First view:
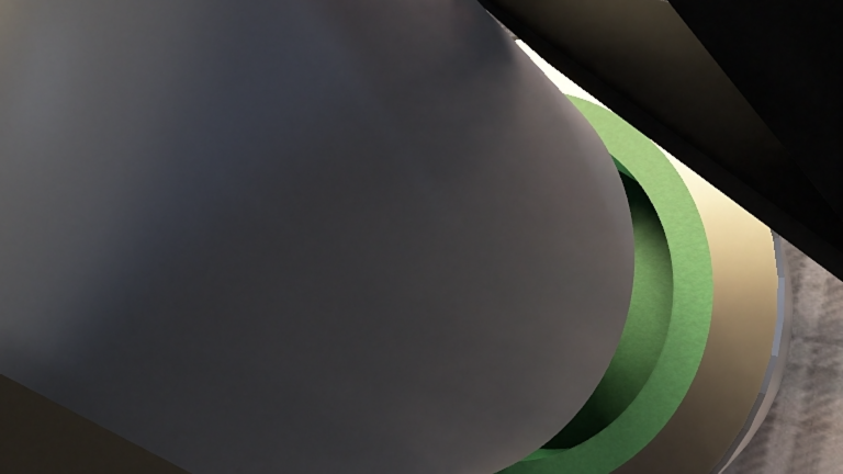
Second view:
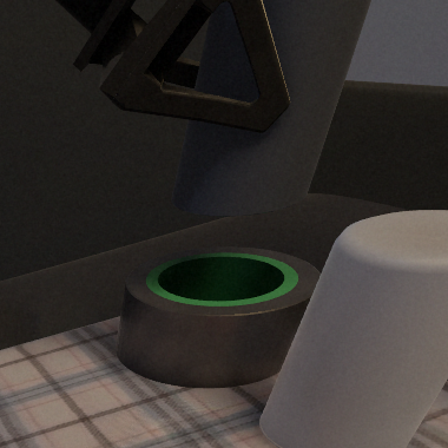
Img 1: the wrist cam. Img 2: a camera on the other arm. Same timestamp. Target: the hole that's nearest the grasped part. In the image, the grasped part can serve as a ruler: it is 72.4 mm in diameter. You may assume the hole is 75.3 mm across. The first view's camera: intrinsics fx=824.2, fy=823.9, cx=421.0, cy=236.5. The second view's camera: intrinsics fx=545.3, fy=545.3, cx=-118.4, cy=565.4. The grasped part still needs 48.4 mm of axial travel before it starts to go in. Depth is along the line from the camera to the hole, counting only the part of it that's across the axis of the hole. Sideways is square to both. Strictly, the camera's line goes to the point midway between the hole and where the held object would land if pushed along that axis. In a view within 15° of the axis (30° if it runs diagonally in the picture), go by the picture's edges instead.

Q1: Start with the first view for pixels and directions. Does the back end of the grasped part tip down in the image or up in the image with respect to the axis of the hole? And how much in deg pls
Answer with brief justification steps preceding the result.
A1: Leading end at [415, 261]
50 mm back along its center line: [227, 203]
If it were straight, that would be at [221, 209]
The difference has a component of 6.6 px up in the image
At about 8.82 px/mm, that's 6.6 / 8.82 = 0.7 mm
Its back end leans asin(0.7 / 50) = 1° that way, so its leading end points down in the image
So: up, 1°

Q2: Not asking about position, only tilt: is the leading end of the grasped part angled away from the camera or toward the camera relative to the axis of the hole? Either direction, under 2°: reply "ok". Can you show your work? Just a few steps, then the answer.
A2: Leading end at [415, 261]
50 mm back along its center line: [227, 203]
If it were straight, that would be at [221, 209]
The difference has a component of 3.7 px toward the camera
At about 6.87 px/mm, that's 3.7 / 6.87 = 0.5 mm
Its back end leans asin(0.5 / 50) = 1° that way, so its leading end points away from the camera
So: ok

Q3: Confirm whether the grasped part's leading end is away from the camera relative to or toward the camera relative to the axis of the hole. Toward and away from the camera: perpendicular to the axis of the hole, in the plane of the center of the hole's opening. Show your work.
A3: The first view: leading end at [415, 261], hole at [498, 286]
The second view: leading end at [236, 195], hole at [218, 277]
Let g be the gap along the axis, d the offset away from the first view's camera, and s the offset downward in the first view
s ≈ -0.5 mm
In the first view it looks 14.3 mm out along the axis: 0.36 g + 0.93 d = 14.3
In the second view it looks 44.5 mm out along the axis: 0.94 g + 0.2 d + 0.29 s = 44.5
Solving: g = 48.2 mm, d = -3.3 mm
So: toward
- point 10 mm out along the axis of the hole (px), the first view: [481, 282]
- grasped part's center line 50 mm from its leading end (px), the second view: [264, 89]
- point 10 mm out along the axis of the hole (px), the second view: [223, 261]
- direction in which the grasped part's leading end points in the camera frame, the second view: [0.16, 0.67, 0.73]
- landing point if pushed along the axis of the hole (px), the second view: [214, 279]
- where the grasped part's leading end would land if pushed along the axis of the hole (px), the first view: [512, 288]

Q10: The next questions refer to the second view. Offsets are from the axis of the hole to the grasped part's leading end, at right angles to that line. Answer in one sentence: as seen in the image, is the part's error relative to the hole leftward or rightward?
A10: Its error is leftward.

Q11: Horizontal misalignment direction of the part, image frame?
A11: left

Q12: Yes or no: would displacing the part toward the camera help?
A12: No

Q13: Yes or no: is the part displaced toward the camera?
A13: Yes
